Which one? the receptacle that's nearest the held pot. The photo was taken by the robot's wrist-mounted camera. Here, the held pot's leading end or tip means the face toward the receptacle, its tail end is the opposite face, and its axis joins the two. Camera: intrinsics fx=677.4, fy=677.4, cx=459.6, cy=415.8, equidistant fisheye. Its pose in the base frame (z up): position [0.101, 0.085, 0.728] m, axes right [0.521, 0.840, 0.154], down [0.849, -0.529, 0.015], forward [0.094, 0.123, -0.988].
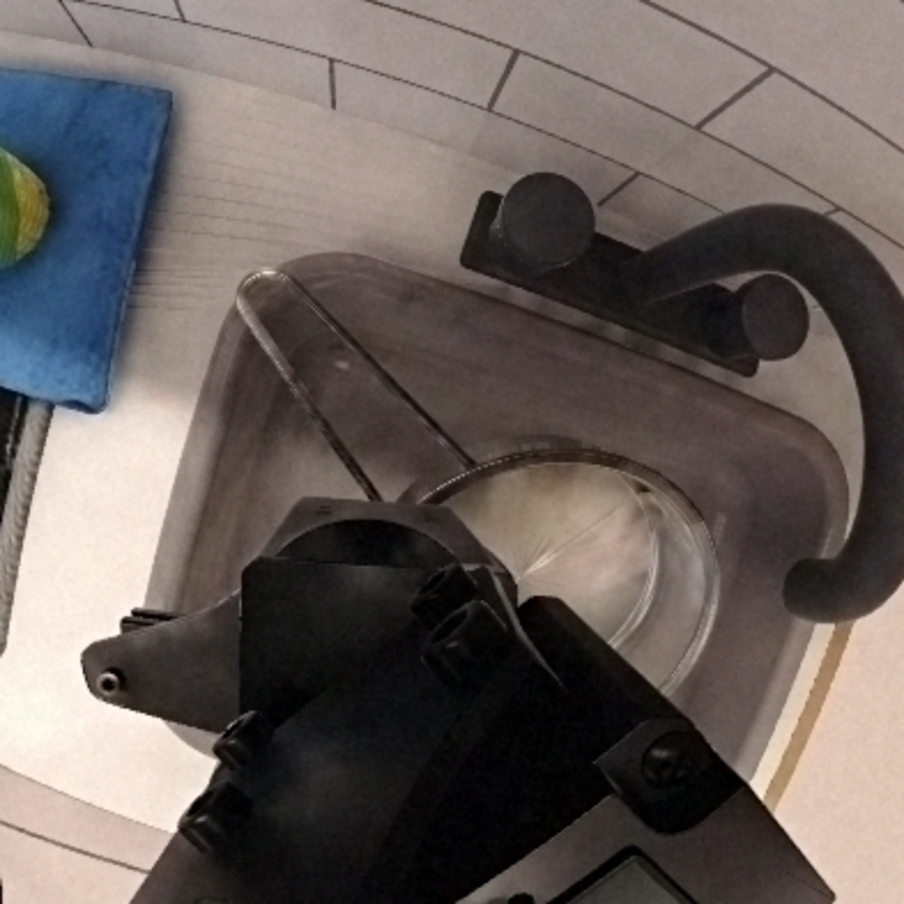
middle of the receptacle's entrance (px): (532, 598)
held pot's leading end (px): (520, 575)
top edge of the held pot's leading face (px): (531, 434)
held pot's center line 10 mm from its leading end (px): (527, 594)
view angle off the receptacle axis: 22°
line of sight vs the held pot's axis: 33°
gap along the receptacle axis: 27.7 mm
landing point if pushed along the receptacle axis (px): (499, 555)

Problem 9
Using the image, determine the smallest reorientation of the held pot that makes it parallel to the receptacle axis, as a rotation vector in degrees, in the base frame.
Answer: [-10, -13, 0]

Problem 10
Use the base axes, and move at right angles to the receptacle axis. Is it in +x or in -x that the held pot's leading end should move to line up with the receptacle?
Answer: +x

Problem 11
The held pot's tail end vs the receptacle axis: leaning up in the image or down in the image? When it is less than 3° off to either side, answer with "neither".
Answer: down

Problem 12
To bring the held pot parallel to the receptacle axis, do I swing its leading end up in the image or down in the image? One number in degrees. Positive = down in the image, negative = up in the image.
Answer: 16

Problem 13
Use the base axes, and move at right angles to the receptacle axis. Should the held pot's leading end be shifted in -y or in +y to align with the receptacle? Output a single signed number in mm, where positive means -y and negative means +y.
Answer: -1.5

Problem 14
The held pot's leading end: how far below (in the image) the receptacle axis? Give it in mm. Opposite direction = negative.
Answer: -15.4

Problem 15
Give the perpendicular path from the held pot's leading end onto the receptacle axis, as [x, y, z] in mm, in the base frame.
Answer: [19.1, 1.5, 0.0]
